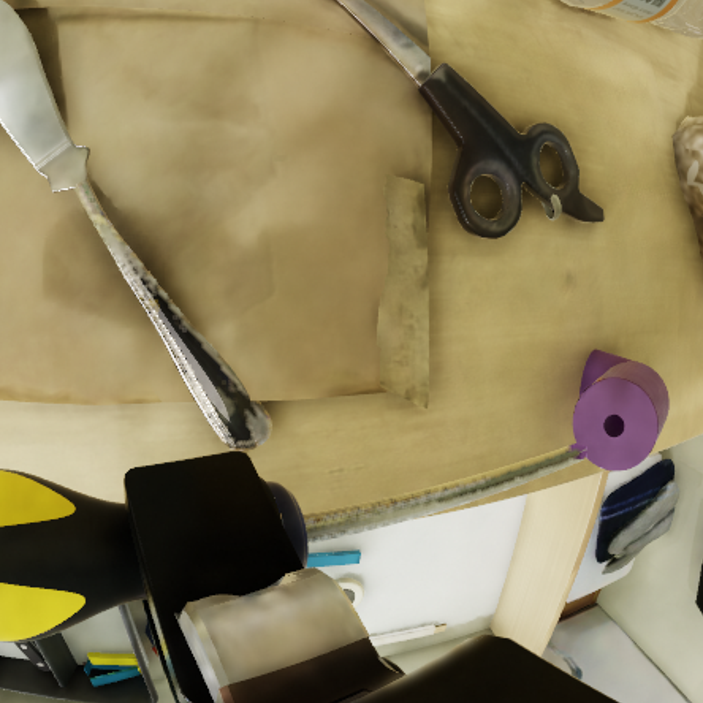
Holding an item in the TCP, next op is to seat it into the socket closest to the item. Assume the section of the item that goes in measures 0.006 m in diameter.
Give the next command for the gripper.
Tilt the item's rear end 13° right and 5° toward the bottom of the picture, pivoting on its leading end. Move the item 4 mm right and 3 mm toward the top of the picture. Then guide it straight in.

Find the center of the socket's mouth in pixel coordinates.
x=614, y=425

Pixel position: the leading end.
x=584, y=449

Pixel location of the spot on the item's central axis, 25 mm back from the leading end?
x=543, y=465

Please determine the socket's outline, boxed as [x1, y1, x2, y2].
[603, 414, 624, 437]

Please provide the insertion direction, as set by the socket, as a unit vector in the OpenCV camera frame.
[0.85, -0.15, 0.51]

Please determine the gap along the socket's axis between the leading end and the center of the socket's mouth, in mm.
19 mm

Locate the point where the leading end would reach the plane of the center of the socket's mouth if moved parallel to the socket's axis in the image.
x=601, y=431
